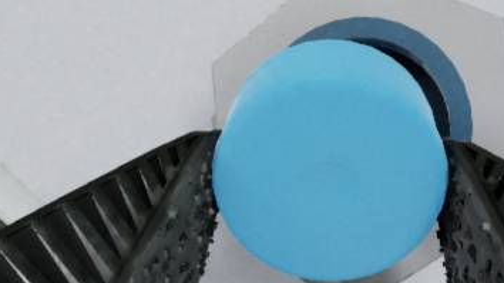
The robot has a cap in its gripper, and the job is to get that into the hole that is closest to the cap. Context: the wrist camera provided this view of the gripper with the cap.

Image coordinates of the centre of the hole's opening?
(356,129)
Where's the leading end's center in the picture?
(329,143)
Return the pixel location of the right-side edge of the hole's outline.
(450,128)
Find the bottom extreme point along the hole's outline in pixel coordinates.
(355,220)
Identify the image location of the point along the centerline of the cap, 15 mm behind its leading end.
(328,187)
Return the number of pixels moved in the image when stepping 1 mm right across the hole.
4.7
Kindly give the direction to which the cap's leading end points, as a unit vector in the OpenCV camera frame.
[0.03, -0.46, 0.89]
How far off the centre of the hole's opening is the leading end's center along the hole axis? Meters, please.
Unclear when looking along the axis: roughly 0.0220 to 0.0340 m. A side view would help.
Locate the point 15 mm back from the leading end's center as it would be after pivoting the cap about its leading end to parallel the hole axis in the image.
(306,142)
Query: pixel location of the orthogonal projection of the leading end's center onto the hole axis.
(330,124)
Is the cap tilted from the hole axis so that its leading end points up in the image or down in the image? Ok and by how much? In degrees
Up, 24°
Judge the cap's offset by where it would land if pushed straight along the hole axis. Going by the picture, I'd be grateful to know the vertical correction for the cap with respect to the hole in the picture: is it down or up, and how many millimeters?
Up, 3.1 mm
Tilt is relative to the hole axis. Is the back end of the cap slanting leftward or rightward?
It slants rightward.
